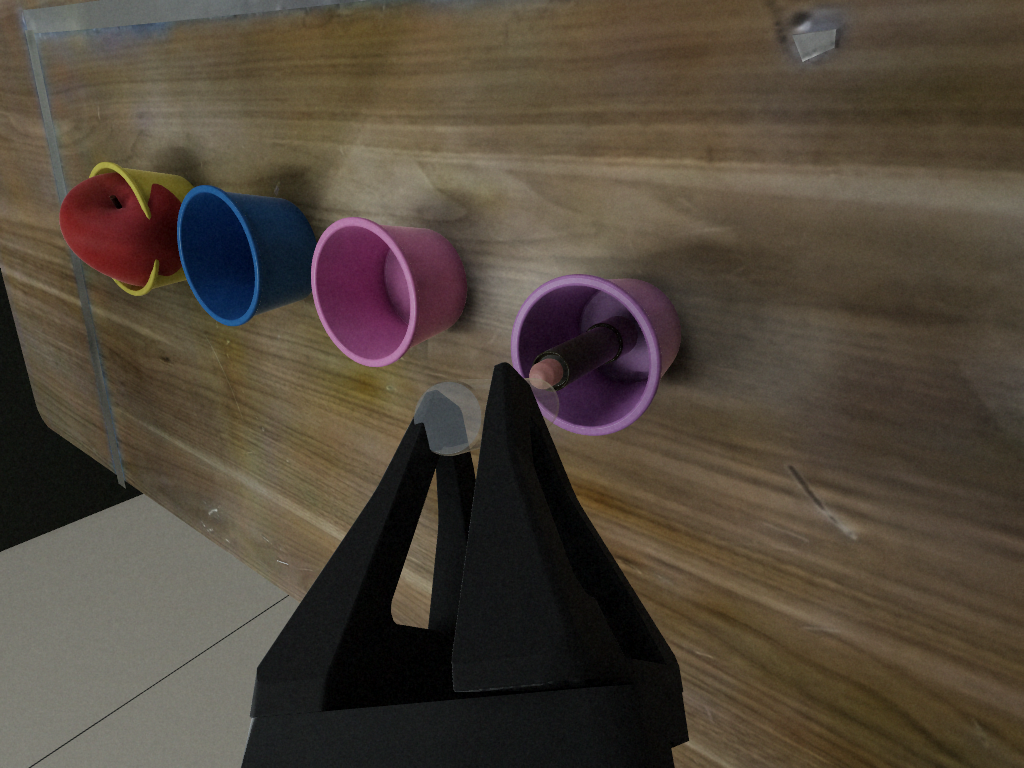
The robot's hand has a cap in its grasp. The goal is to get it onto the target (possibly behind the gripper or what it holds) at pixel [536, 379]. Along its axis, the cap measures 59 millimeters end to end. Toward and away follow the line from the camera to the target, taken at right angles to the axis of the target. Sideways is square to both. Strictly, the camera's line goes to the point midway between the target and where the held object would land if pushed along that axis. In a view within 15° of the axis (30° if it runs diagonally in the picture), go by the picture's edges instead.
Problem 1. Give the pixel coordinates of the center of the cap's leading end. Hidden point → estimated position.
(531, 406)
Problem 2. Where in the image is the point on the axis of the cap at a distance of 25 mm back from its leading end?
(503, 409)
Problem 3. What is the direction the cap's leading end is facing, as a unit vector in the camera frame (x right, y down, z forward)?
[0.37, -0.01, 0.93]
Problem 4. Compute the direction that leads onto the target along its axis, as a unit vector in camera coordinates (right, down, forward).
[0.54, -0.28, 0.79]
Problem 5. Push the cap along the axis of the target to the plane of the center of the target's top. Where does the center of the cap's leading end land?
(540, 400)
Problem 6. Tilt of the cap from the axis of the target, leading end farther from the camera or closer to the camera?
Farther
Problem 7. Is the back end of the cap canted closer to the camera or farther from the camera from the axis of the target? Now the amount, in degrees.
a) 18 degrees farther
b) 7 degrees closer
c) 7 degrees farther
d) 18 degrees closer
d
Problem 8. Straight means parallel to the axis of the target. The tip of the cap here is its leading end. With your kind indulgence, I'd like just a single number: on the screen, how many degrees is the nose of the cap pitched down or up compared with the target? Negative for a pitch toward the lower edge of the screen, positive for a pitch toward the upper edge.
-8°
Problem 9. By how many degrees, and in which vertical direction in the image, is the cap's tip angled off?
8° down
